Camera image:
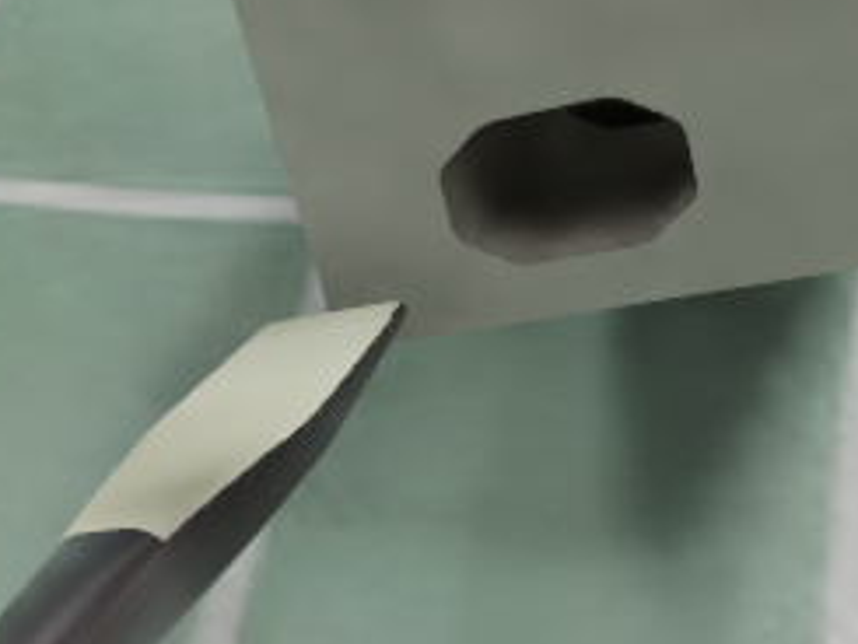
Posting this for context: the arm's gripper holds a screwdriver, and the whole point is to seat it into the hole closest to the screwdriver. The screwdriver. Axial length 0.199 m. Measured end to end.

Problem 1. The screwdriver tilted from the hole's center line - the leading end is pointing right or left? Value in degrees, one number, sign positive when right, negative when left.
1
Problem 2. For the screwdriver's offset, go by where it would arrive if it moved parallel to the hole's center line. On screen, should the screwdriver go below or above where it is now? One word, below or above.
above
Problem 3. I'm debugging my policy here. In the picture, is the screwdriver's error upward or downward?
Downward
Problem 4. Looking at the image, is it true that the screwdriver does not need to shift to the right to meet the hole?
No
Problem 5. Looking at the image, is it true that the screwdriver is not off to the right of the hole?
Yes
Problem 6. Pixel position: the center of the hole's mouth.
(565, 183)
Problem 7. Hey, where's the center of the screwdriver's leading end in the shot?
(335, 320)
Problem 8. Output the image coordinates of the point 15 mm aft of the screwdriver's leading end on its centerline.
(222, 457)
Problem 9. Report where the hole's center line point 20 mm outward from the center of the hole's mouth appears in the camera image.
(458, 338)
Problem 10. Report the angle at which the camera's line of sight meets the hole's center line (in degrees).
24
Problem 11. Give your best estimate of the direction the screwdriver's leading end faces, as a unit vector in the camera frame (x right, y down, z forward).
[0.42, -0.50, 0.75]
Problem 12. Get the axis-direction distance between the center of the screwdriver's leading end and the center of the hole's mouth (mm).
10.3
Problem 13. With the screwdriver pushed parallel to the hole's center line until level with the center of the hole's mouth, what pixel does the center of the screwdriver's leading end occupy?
(395, 246)
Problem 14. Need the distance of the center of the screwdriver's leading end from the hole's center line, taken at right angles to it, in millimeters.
10.1
